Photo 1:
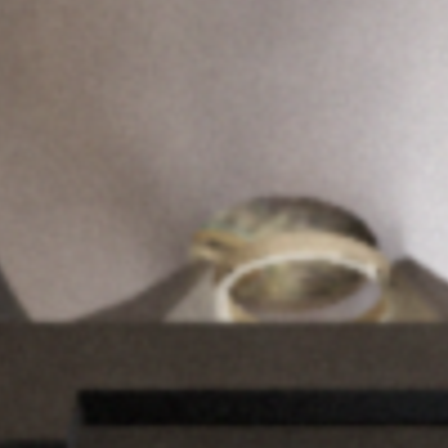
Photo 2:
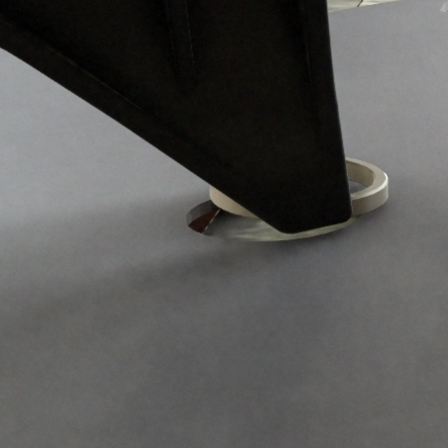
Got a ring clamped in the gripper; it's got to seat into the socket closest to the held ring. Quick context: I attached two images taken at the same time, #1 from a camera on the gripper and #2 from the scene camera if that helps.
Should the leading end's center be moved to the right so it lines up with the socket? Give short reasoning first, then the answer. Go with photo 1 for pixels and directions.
Leading end at (305, 285), socket at (284, 257)
Gap along the axis ≈ 1.6 mm
Pushed straight in, it lands at (304, 276)
Its miss has a component of 20.5 px to the right
Scale that way ≈ 6.16 px/mm
Offset = 20.5 / 6.16 = 3.3 mm
So: No

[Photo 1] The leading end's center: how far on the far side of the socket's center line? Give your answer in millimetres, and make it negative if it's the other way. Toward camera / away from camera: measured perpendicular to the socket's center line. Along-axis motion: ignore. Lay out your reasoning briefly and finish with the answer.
Photo 1: leading end at (305, 285), socket at (284, 257)
Photo 2: leading end at (299, 196), socket at (274, 213)
Let g be the gap along the axis, d the offset away from photo 1's camera, and s the offset to the right in photo 1
s ≈ 3.3 mm
In photo 1 it looks 4.1 mm out along the axis: 0.83 g + 0.56 d - 0.01 s = 4.1
In photo 2 it looks 4.4 mm across the axis (right is positive): 0.99 d - 0.17 s = 4.4
Solving: g = 1.6 mm, d = 5.0 mm
So: 5.0

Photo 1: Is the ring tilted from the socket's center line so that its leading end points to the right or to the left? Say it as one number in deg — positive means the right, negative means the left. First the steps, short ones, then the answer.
Leading end at (305, 285)
10 mm back along its center line: (304, 348)
If it were straight, that would be at (305, 346)
The difference has a component of 0.6 px to the left
At about 6.53 px/mm, that's 0.6 / 6.53 = 0.1 mm
Its tail end leans asin(0.1 / 10) = 1° that way, so its leading end points to the right
So: 1

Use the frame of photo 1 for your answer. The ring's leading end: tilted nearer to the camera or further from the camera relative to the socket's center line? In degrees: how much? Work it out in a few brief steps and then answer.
Leading end at (305, 285)
10 mm back along its center line: (304, 348)
If it were straight, that would be at (305, 346)
The difference has a component of 2.1 px further from the camera
At about 3.7 px/mm, that's 2.1 / 3.7 = 0.6 mm
Its tail end leans asin(0.6 / 10) = 3° that way, so its leading end points nearer to the camera
So: 3° nearer
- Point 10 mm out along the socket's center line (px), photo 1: (283, 317)
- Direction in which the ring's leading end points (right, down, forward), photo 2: [0.01, 0.97, 0.25]
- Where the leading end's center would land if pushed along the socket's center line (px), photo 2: (299, 205)
